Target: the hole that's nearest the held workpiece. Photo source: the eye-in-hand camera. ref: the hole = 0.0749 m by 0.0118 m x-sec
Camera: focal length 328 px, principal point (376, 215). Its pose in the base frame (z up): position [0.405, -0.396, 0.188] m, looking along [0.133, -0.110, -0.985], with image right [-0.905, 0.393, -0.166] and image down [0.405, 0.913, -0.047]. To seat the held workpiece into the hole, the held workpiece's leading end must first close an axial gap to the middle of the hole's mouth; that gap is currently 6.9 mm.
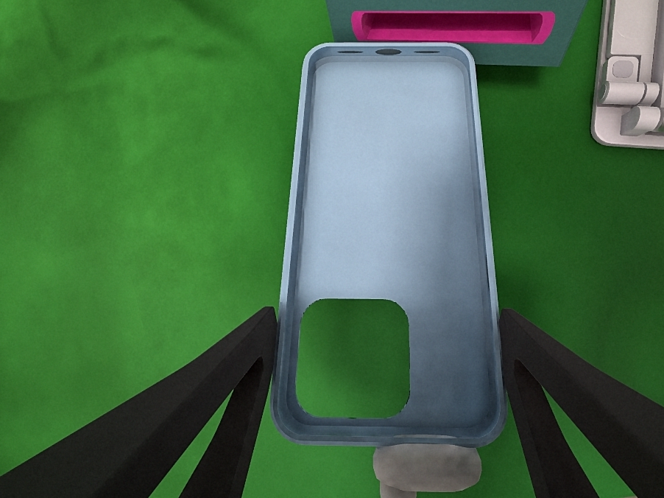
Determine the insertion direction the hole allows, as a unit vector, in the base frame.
[-0.45, -0.76, -0.47]
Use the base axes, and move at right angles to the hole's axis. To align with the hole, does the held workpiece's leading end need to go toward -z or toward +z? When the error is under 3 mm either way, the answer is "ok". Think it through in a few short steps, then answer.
Move to the right ≈ 23.3 mm, along [-0.80, 0.57, -0.16]
Move further from the camera ≈ -10.5 mm, along [0.39, 0.30, -0.87]
z: 23.3 × -0.16 + -10.5 × -0.87 = 5.4 mm
=> +z
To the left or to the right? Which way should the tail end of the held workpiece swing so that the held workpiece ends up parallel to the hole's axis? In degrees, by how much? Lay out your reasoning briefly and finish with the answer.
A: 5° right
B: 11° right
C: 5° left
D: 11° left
Leading end at (388, 48)
50 mm back along its center line: (388, 148)
If it were straight, that would be at (365, 130)
The difference has a component of 24.5 px to the right
At about 2.59 px/mm, that's 24.5 / 2.59 = 9.5 mm
Its tail end leans asin(9.5 / 50) = 11° that way, so its leading end points to the left
=> D
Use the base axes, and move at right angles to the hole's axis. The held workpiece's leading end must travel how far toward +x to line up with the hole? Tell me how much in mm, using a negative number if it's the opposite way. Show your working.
Move to the right ≈ 23.3 mm, along [-0.80, 0.57, -0.16]
Move further from the camera ≈ -10.5 mm, along [0.39, 0.30, -0.87]
x: 23.3 × -0.8 + -10.5 × 0.39 = -22.7 mm
=> -22.7
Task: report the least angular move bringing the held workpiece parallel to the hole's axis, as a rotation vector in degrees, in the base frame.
[13, -3, -8]
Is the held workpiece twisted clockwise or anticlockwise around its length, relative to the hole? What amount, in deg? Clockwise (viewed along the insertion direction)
Clockwise, 6°
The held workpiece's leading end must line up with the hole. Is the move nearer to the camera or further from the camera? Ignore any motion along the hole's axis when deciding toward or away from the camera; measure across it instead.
Nearer
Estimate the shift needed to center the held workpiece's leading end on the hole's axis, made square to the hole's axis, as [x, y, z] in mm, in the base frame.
[-22.8, 10.2, 5.3]
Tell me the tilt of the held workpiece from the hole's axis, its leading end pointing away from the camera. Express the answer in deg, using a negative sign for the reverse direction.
-11
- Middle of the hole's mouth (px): (447, 27)
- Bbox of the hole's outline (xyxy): [361, 12, 542, 42]
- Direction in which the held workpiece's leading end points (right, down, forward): [0.01, -0.95, 0.30]
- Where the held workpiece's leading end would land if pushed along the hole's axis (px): (390, 39)
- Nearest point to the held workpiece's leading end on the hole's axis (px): (445, 36)
